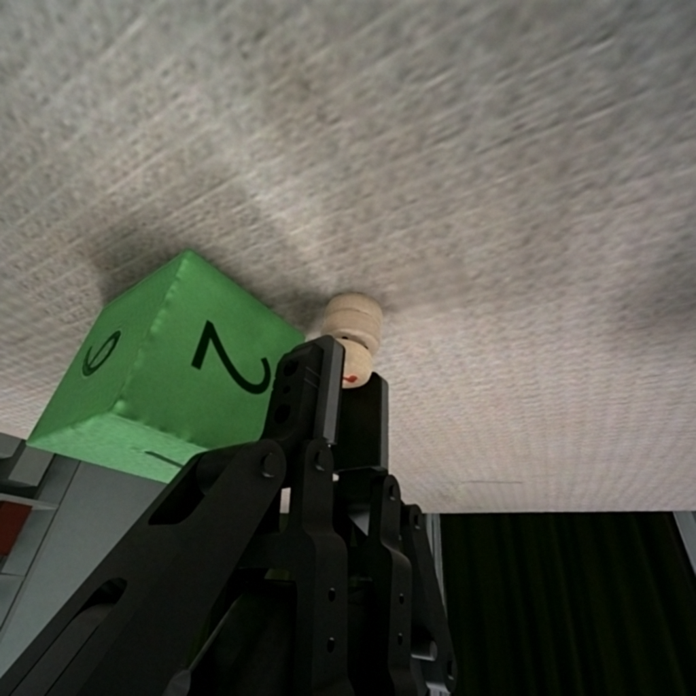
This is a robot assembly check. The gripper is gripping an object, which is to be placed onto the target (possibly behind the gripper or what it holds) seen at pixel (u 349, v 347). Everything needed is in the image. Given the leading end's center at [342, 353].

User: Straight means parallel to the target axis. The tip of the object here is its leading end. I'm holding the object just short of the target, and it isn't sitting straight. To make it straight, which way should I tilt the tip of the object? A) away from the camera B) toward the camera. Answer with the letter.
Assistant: A
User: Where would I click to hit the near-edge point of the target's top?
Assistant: [351, 330]
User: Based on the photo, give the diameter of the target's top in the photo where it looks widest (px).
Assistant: 59 px
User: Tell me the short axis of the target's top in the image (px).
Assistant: 32 px
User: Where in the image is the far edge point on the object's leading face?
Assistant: [341, 366]
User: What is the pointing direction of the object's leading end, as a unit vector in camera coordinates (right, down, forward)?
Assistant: [0.13, -0.85, 0.50]
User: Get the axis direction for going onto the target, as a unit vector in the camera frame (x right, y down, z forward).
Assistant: [0.08, -0.84, 0.54]
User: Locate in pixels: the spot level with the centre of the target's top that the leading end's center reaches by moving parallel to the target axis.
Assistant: [342, 346]
